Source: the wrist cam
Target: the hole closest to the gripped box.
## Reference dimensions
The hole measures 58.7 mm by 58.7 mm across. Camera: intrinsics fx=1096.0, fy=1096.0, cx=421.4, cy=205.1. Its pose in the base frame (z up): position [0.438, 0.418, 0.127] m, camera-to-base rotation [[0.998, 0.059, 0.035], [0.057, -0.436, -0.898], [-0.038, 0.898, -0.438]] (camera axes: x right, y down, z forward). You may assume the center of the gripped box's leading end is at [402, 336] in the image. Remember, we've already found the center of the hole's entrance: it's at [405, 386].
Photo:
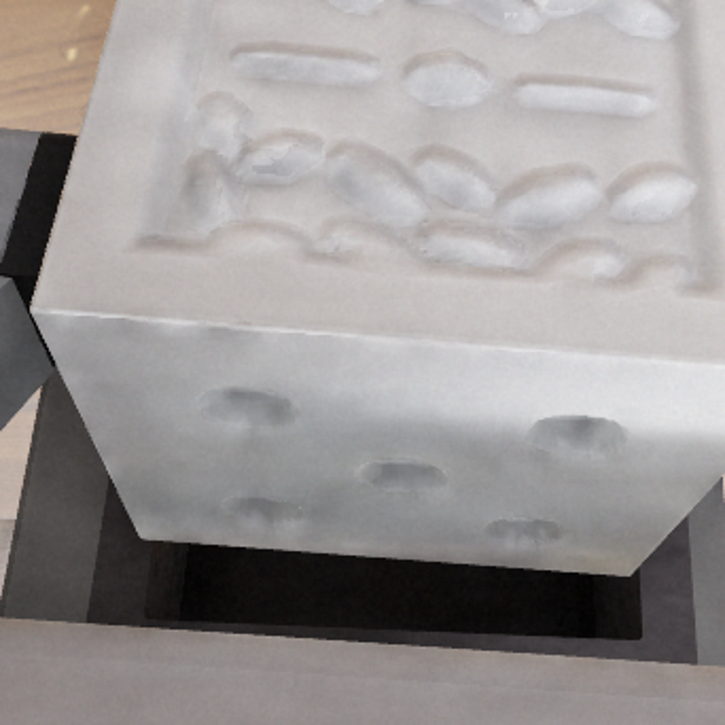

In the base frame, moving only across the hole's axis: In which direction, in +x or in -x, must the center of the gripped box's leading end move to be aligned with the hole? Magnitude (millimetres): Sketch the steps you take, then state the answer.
Move right ≈ 1.2 mm, along [1.00, 0.00, 0.09]
Move away from the camera ≈ -2.7 mm, along [0.09, 0.00, -1.00]
x: 1.2 × 1.0 + -2.7 × 0.09 = 1.0 mm
=> 1.0 mm +x
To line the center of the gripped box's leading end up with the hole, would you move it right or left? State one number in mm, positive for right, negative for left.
1.2
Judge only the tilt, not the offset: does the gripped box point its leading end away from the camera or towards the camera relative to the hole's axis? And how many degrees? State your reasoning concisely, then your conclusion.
If it were straight, the gripped box would be seen about 19° from end-on
It's seen about 26° from end-on
Its back end leans 26 - 19 = 7° away from the camera, so its leading end points towards the camera
=> 7 degrees towards
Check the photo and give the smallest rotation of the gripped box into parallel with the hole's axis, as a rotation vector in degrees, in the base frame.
[7, 0, 1]
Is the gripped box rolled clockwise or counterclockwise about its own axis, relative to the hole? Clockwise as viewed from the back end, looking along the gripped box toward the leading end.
Clockwise
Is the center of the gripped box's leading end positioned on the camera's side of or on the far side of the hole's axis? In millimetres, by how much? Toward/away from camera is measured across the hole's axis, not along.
2.7 mm to the far side
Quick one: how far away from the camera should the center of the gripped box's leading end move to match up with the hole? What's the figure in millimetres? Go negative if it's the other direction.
-2.7
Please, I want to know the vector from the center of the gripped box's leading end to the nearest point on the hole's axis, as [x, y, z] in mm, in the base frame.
[1.0, 0.0, 2.7]
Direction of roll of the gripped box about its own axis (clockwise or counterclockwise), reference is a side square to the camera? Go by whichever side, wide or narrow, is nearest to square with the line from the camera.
Counterclockwise
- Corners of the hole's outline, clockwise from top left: [204, 172], [621, 196], [643, 640], [142, 619]
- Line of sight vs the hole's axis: 17 degrees
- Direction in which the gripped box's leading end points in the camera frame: [-0.08, 0.54, 0.84]
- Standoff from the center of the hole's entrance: 11.8 mm
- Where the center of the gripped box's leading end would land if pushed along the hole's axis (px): [398, 366]
